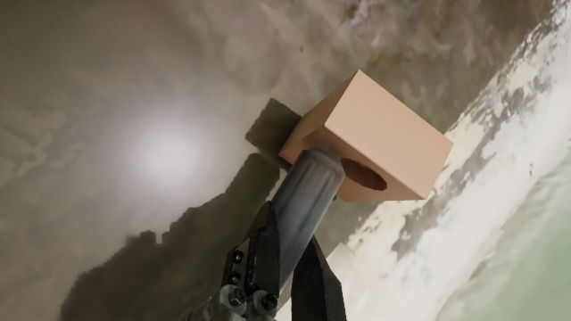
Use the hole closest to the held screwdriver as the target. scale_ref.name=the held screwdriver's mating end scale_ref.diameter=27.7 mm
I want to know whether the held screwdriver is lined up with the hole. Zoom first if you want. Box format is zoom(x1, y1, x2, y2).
zoom(250, 90, 420, 260)
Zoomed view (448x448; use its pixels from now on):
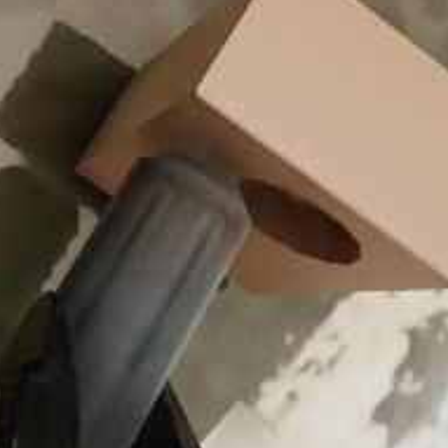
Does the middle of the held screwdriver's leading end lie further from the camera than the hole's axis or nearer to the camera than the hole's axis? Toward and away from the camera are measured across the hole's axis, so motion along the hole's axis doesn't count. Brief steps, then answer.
Leading end at [202, 178], hole at [289, 221]
Gap along the axis ≈ 2.6 mm
Pushed straight in, it lands at [208, 168]
Its miss has a component of 6.4 px nearer to the camera
Scale that way ≈ 1.63 px/mm
Offset = 6.4 / 1.63 = 3.9 mm
Final answer: nearer
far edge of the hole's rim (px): [273, 240]
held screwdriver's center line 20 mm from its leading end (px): [153, 259]
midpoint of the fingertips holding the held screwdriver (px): [96, 332]
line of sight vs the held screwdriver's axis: 71°
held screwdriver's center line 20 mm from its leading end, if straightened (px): [153, 259]
